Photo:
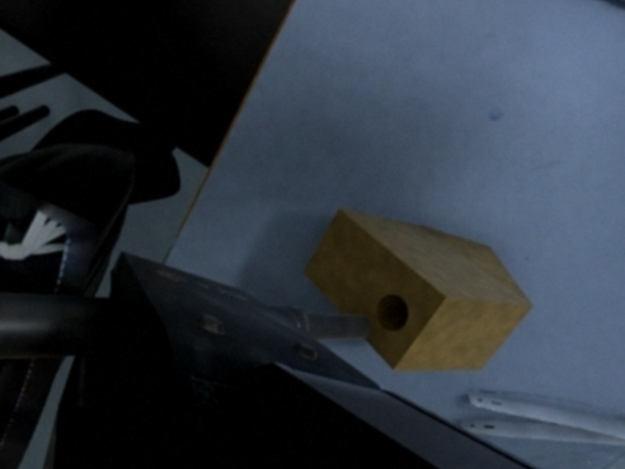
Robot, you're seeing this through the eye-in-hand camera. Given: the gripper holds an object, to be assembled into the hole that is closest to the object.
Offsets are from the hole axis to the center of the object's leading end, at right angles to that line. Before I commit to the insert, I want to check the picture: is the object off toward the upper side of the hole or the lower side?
It's off toward the lower side in the picture.

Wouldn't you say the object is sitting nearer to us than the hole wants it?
Yes

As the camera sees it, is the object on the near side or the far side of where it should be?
the near side

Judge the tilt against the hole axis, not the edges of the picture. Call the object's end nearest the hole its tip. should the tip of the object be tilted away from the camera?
no

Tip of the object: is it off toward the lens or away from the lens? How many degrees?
Away from the lens, 8°

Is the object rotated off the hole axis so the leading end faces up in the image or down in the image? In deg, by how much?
1 degree up

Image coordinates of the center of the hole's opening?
[392, 312]

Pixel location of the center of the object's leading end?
[362, 326]

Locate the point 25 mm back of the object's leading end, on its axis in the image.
[307, 326]

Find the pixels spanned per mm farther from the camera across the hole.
2.9

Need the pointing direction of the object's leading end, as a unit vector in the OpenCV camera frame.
[0.78, 0.12, 0.62]

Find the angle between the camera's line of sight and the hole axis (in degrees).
37

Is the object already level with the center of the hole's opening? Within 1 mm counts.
No

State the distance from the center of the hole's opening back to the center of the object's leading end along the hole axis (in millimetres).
13.8

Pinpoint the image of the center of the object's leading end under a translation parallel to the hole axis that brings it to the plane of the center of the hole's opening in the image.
[394, 328]

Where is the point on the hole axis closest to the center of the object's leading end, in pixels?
[360, 310]
